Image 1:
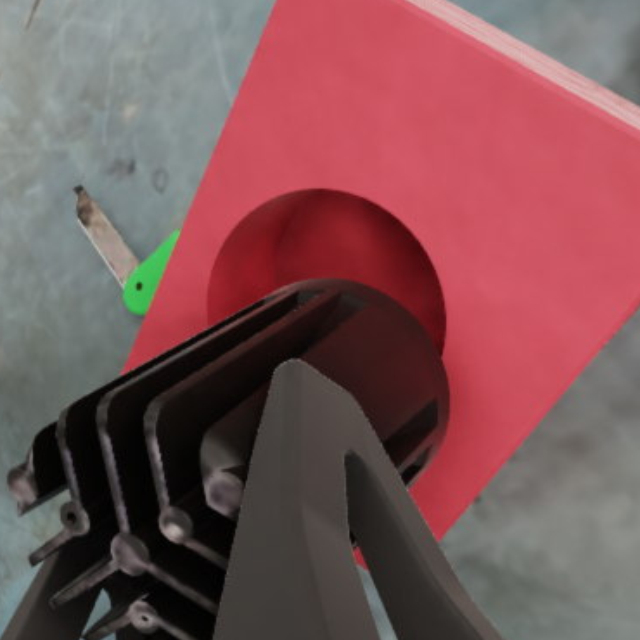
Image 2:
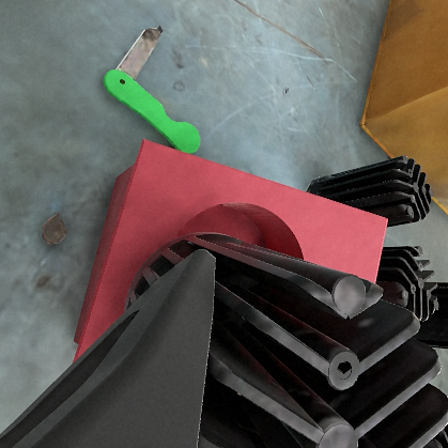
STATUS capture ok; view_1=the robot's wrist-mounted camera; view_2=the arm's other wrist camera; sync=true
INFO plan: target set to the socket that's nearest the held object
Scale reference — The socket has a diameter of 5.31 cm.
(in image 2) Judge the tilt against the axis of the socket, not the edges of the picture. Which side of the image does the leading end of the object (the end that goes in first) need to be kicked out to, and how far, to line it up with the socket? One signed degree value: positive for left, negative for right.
-2°

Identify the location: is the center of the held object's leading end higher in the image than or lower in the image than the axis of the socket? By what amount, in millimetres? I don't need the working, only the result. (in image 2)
lower, 8 mm

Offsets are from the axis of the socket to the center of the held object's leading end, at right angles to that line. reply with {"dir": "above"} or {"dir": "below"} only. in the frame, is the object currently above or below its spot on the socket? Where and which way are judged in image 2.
{"dir": "below"}

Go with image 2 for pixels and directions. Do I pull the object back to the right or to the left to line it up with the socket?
right

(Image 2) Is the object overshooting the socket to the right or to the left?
left
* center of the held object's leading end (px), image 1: [330, 396]
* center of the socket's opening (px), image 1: [317, 321]
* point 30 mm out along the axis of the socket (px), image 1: [253, 362]
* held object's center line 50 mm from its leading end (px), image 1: [217, 486]
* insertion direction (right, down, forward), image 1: [0.50, -0.38, 0.78]
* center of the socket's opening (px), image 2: [237, 277]
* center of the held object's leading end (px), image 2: [203, 307]
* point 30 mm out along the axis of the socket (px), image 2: [270, 296]
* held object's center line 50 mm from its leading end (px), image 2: [262, 369]
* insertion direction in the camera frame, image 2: [-0.31, 0.06, 0.95]
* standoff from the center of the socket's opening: 4 mm
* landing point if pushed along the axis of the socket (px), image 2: [201, 304]
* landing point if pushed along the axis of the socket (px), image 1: [338, 390]
